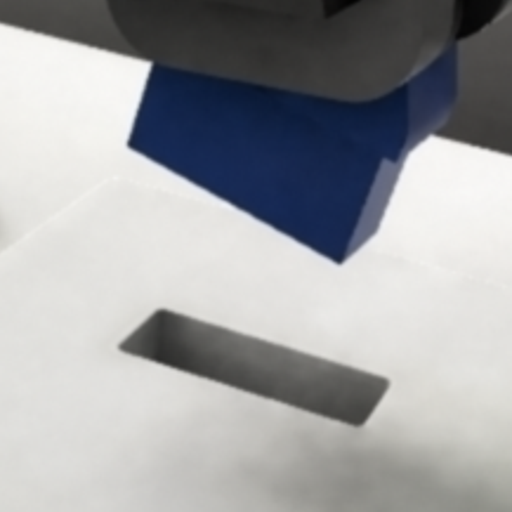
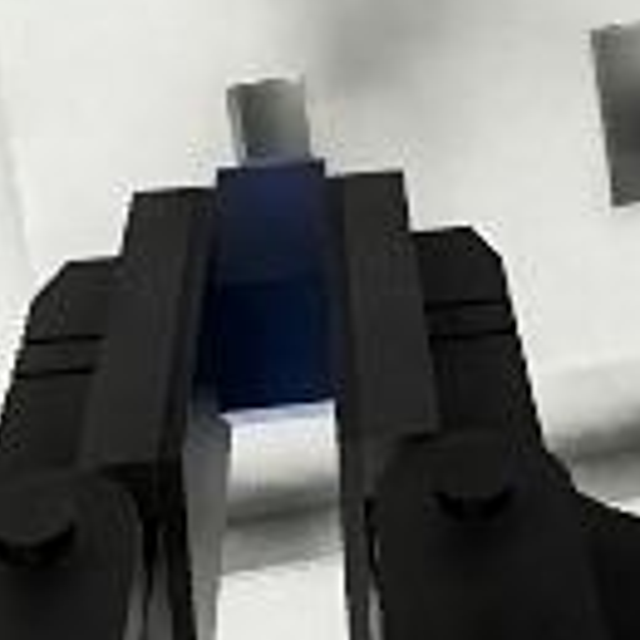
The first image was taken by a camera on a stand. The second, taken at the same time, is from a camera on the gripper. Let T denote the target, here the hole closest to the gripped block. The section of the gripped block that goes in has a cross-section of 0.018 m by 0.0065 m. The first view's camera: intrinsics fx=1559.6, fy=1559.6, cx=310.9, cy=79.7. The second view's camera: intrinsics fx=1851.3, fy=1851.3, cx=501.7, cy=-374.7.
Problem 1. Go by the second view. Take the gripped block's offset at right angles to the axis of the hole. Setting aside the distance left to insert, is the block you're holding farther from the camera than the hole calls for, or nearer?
Farther
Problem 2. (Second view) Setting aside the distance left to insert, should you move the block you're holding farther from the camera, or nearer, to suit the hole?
Nearer
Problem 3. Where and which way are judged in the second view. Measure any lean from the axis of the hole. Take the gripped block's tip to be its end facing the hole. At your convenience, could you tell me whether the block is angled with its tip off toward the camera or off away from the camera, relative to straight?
Away
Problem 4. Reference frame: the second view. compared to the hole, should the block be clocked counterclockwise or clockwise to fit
counterclockwise
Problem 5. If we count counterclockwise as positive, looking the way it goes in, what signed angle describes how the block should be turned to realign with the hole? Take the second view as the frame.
4°
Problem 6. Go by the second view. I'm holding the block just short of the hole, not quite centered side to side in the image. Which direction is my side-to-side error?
Rightward.
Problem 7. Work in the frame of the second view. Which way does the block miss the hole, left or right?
right
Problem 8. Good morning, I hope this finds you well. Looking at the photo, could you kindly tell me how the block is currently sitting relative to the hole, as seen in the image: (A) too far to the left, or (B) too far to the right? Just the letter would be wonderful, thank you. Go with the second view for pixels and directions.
B
